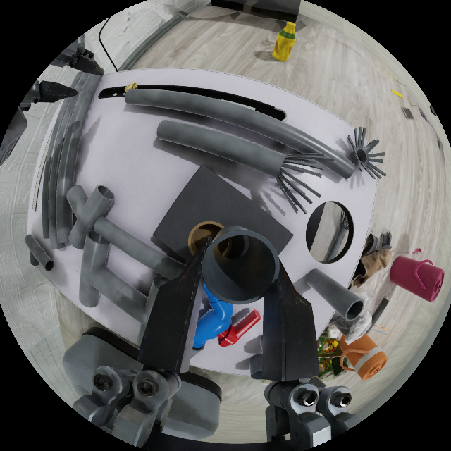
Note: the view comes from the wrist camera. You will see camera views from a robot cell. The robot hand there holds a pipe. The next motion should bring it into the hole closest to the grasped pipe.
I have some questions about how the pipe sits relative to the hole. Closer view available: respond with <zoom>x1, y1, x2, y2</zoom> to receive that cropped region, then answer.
<zoom>140, 190, 280, 330</zoom>
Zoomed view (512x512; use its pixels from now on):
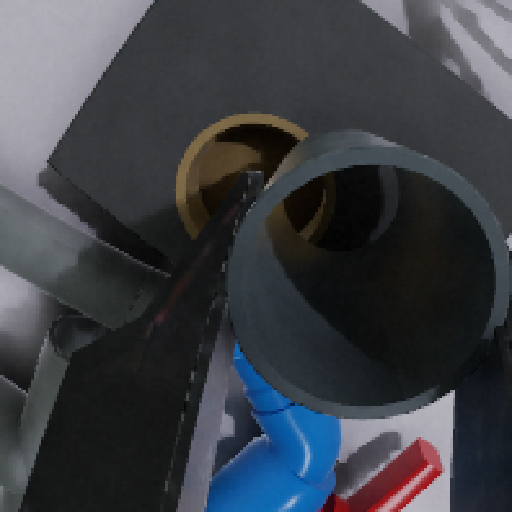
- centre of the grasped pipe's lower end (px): (341, 194)
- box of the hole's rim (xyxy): [185, 123, 325, 261]
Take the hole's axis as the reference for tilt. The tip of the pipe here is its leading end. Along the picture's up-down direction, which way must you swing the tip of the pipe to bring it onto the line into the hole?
Upward
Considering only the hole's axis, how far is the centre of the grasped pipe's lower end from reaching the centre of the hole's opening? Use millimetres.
Hard to tell when looking along the axis: roughly 0 to 13 mm. A look from the side would help.
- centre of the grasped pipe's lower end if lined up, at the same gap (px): (250, 200)
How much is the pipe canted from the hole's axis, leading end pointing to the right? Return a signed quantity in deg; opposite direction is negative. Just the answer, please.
-1
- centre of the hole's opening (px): (254, 193)
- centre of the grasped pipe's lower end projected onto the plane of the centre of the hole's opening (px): (340, 188)
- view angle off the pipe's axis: 8 degrees
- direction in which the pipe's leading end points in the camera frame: [0.01, -0.03, 1.00]
